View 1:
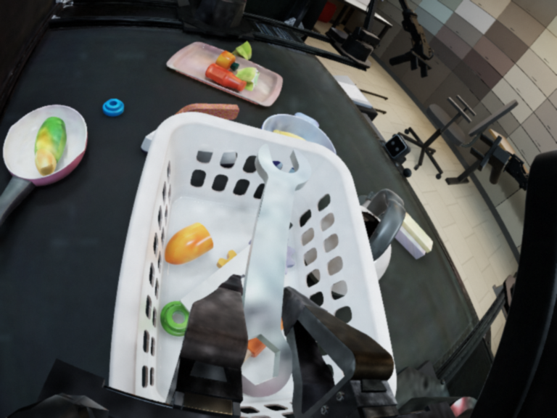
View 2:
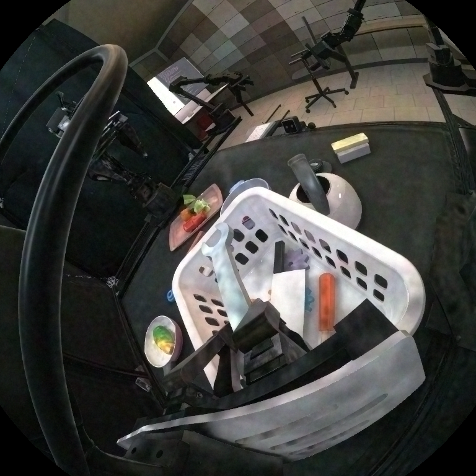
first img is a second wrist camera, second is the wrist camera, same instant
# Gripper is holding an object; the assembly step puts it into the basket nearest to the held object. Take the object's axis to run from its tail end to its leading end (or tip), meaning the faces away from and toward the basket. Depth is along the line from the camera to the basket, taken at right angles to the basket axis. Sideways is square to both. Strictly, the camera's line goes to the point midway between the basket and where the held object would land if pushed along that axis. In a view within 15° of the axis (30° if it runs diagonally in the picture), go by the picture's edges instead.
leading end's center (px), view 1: (273, 245)
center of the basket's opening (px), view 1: (269, 256)
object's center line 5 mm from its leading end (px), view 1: (276, 241)
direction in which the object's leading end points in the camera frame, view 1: [-0.35, 0.58, 0.73]
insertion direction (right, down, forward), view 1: [-0.40, 0.53, 0.75]
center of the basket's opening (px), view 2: (255, 286)
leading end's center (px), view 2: (237, 285)
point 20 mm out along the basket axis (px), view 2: (243, 279)
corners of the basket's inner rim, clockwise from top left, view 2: (250, 191), (419, 288), (258, 441), (175, 277)
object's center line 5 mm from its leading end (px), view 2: (233, 283)
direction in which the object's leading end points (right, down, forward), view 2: [0.65, 0.49, 0.58]
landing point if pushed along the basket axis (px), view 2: (251, 293)
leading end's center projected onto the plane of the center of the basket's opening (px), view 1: (260, 259)
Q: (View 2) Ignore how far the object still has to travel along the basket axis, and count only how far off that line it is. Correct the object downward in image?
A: No
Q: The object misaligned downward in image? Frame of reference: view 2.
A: Yes
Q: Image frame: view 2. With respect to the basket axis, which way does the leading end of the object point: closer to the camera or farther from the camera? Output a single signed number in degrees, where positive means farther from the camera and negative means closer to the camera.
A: -4
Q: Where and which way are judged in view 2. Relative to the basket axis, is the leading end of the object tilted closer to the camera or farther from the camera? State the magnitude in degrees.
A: closer, 4 degrees
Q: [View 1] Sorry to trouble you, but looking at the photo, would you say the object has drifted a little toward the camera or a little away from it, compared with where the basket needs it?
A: toward
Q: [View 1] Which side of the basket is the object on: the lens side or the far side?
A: the lens side
